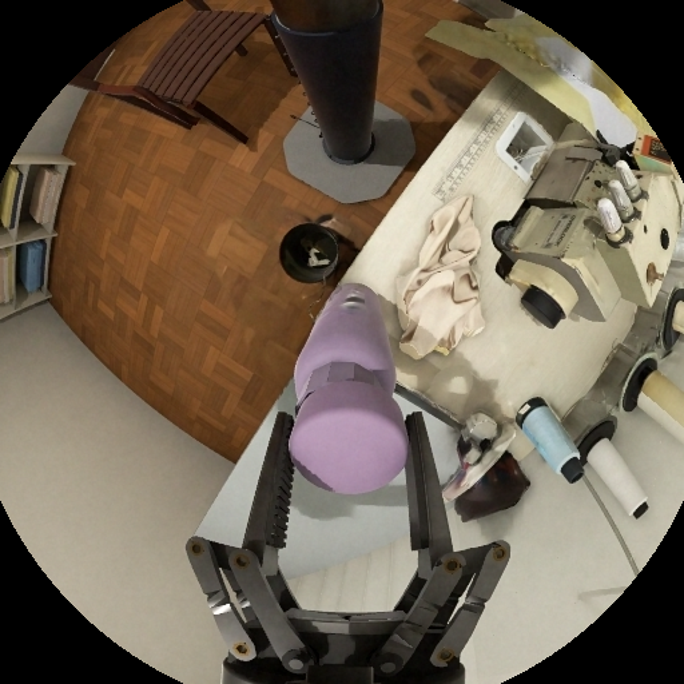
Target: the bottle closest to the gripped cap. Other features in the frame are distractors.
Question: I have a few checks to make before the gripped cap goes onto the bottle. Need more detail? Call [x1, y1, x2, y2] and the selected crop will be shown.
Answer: [230, 320, 420, 510]
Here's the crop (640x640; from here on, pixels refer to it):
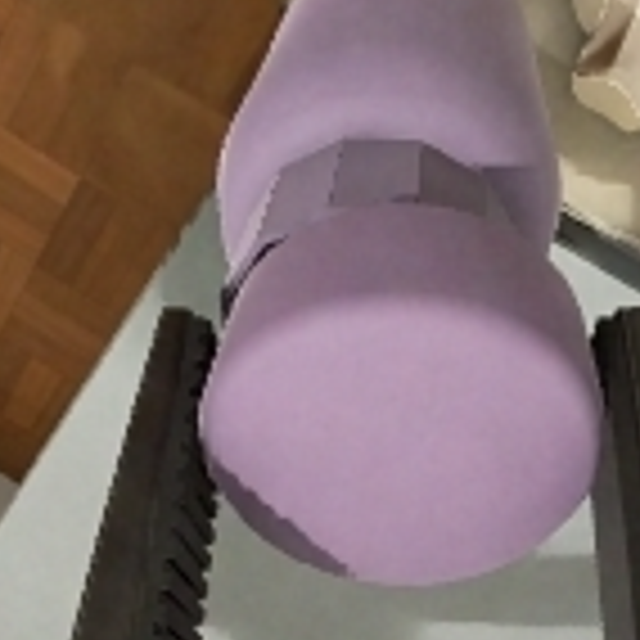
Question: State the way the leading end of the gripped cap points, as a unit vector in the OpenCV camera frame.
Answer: [0.05, -0.34, 0.94]
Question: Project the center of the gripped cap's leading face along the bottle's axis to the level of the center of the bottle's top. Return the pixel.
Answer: (407, 340)
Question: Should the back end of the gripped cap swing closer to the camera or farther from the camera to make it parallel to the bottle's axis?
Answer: farther
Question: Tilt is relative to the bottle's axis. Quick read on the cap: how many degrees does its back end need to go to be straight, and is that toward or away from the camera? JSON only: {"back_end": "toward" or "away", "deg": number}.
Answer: {"back_end": "away", "deg": 2.2}
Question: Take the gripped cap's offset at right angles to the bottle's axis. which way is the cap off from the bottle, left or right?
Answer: right
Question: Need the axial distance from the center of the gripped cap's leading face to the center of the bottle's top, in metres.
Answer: 0.003 m
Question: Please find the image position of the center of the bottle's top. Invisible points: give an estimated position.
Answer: (371, 338)
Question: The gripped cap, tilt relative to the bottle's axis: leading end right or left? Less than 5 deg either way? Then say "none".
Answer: none
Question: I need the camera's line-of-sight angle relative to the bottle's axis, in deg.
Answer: 40.0 deg
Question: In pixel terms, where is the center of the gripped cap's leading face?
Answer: (406, 353)
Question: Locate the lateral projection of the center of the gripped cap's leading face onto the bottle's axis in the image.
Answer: (369, 350)
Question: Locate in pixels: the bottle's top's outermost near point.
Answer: (382, 207)
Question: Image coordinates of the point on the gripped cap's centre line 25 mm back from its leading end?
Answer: (401, 466)
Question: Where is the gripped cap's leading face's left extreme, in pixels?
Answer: (230, 335)
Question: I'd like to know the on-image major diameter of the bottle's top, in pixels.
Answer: 305 px
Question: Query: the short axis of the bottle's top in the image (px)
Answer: 232 px
